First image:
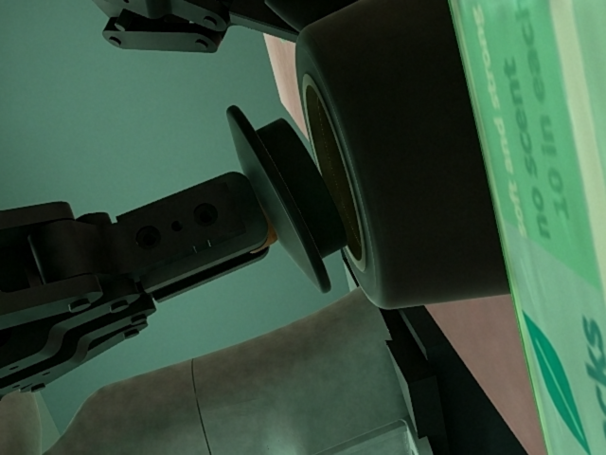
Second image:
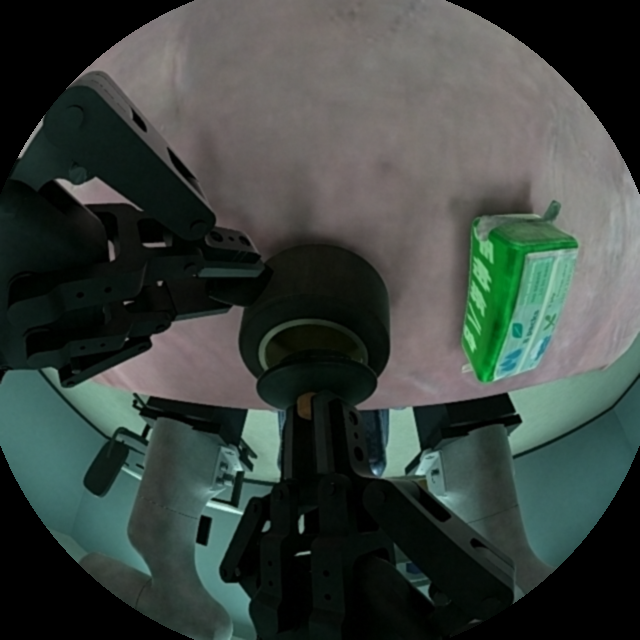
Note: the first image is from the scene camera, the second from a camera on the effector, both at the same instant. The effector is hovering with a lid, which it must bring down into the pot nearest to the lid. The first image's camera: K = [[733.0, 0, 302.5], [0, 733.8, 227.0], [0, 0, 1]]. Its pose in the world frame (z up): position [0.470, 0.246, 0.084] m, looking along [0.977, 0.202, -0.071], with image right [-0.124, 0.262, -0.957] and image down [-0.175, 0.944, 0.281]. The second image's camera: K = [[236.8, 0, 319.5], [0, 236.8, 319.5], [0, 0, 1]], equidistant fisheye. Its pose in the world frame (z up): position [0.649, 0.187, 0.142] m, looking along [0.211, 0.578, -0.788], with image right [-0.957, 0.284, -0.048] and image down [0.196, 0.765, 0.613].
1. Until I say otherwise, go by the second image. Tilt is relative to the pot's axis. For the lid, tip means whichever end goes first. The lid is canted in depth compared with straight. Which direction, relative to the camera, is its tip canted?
Toward the camera

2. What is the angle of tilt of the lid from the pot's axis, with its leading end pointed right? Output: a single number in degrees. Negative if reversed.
-7

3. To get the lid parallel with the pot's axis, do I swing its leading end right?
Yes
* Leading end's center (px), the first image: x=313, y=182
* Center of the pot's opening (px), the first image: x=332, y=173
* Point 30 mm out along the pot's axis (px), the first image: x=235, y=202
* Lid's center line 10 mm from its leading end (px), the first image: x=283, y=197
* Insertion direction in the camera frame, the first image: [0.96, -0.28, 0.07]
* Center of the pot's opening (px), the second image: x=312, y=362
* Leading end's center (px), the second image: x=316, y=371
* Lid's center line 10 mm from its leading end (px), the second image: x=317, y=387
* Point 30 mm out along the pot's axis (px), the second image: x=308, y=409
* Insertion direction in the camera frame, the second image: [0.05, -0.61, 0.79]
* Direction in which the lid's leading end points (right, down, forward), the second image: [-0.06, -0.74, 0.67]
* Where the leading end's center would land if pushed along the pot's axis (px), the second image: x=316, y=362
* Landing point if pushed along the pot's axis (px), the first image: x=334, y=176

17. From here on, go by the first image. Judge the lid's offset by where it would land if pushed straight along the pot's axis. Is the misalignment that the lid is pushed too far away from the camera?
No

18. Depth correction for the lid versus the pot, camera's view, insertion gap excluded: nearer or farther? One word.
farther
